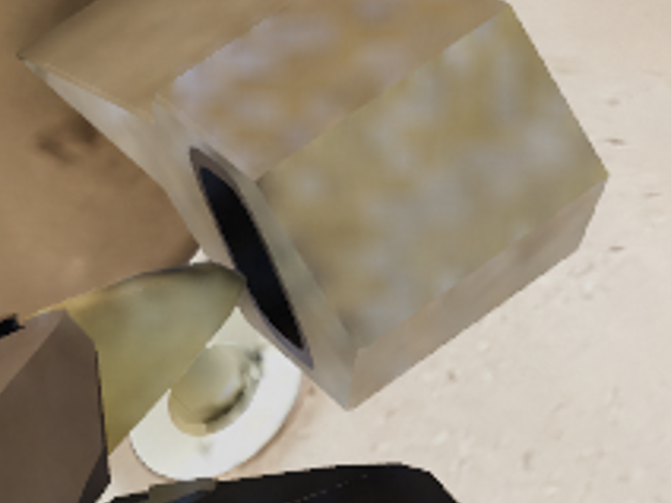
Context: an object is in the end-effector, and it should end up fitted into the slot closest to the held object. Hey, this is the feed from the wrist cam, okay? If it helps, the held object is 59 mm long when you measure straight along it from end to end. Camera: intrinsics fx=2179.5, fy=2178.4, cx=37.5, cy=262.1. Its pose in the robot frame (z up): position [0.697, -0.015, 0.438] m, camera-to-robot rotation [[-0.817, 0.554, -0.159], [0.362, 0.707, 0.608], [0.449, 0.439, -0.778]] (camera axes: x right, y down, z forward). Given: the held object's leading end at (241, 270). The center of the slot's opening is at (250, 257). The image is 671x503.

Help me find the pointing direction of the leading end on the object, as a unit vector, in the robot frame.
[-1.00, 0.00, 0.02]
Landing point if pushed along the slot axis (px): (247, 266)
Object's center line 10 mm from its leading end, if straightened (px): (136, 342)
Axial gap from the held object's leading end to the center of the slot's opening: 0.6 mm

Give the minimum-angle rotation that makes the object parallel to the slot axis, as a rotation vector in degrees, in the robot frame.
[0, -1, 0]

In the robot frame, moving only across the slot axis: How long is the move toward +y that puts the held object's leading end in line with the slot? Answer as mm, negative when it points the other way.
-1.9
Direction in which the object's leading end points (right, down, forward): [0.82, -0.55, 0.15]

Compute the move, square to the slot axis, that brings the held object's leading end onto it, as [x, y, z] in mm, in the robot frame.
[0.0, -1.9, 1.5]

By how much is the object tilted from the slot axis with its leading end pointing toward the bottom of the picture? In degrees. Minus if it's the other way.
1
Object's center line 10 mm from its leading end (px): (136, 341)
